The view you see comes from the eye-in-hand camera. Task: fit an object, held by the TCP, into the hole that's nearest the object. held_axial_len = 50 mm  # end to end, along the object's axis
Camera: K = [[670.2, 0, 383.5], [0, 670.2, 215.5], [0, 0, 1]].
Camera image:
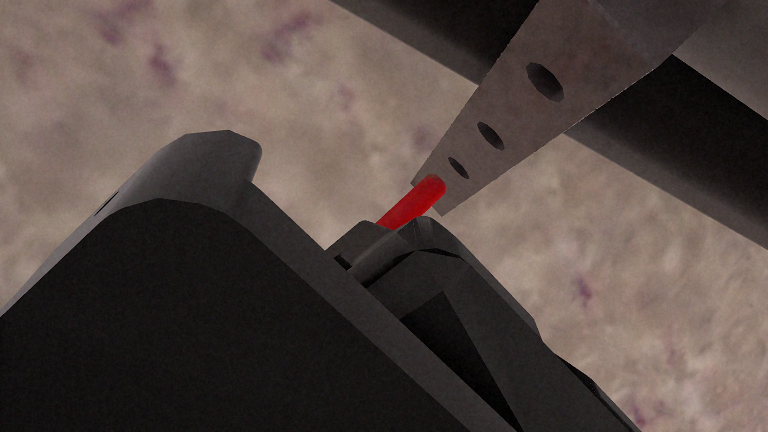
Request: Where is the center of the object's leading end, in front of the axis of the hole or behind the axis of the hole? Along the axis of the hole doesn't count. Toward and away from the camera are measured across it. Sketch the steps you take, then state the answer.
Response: Leading end at [441, 179], hole at [490, 136]
Gap along the axis ≈ 16.7 mm
Pushed straight in, it lands at [491, 133]
Its miss has a component of 2.9 px toward the viewer
Scale that way ≈ 1.39 px/mm
Offset = 2.9 / 1.39 = 2.1 mm
Final answer: In front
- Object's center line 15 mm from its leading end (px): [394, 222]
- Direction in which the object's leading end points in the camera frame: [0.73, -0.67, 0.15]
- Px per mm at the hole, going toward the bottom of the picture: 4.2
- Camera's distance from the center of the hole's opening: 16.5 cm
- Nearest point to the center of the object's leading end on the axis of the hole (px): [440, 182]
